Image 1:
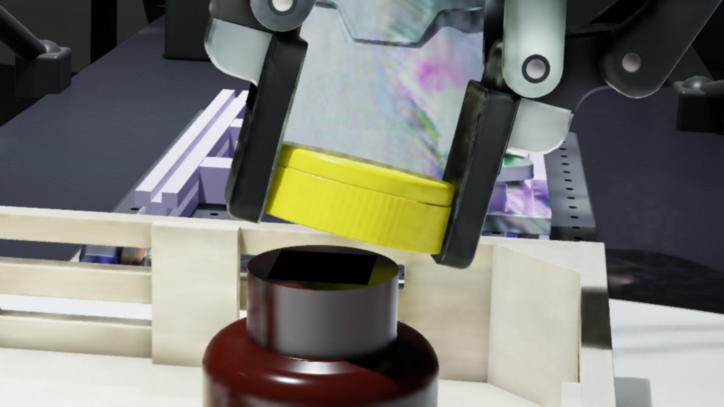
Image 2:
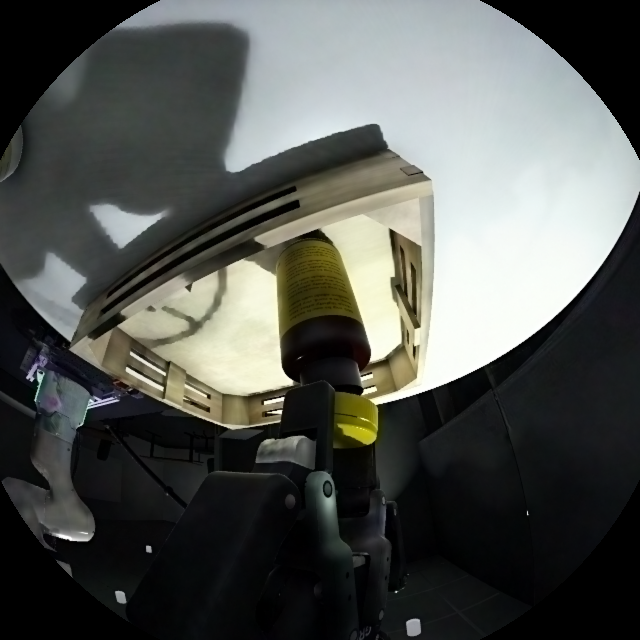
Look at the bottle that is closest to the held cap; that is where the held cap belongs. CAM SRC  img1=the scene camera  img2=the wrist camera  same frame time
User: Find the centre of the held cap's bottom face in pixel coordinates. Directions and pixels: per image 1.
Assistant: (347, 229)

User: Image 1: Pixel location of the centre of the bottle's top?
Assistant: (323, 266)

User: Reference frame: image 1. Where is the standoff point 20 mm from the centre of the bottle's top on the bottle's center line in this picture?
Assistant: (325, 175)

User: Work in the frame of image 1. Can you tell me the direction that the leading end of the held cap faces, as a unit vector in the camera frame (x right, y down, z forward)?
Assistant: [-0.25, 0.97, 0.07]

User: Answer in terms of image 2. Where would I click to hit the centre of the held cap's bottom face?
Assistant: (336, 410)

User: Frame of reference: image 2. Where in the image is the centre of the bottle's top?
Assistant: (333, 396)

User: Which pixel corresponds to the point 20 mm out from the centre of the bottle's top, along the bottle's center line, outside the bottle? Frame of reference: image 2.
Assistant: (340, 433)

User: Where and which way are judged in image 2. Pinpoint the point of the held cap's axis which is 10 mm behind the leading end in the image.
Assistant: (334, 429)

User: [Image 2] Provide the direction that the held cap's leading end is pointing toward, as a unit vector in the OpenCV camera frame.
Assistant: [0.12, -0.71, 0.69]

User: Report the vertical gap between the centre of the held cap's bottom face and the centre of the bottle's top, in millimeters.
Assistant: 9.0 mm

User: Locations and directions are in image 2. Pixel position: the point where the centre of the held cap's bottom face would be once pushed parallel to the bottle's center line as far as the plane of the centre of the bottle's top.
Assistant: (333, 393)

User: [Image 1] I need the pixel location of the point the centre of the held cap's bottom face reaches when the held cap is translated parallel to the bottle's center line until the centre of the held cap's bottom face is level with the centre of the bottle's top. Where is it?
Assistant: (346, 270)

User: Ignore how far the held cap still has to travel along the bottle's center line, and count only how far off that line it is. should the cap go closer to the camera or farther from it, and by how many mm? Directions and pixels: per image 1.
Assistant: farther from the camera, 1.9 mm

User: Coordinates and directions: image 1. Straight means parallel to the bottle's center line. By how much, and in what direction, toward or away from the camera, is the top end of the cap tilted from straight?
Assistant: 11.0° away from the camera

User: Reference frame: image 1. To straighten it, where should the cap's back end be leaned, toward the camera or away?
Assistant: It should be leaned toward the camera.

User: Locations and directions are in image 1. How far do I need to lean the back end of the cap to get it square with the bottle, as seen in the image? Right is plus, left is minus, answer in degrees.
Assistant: -12.6°

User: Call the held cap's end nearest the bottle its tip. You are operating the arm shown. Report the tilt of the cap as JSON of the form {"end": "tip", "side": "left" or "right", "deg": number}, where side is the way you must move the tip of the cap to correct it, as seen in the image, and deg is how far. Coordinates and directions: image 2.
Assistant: {"end": "tip", "side": "left", "deg": 14.4}

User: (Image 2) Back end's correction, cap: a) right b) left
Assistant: a
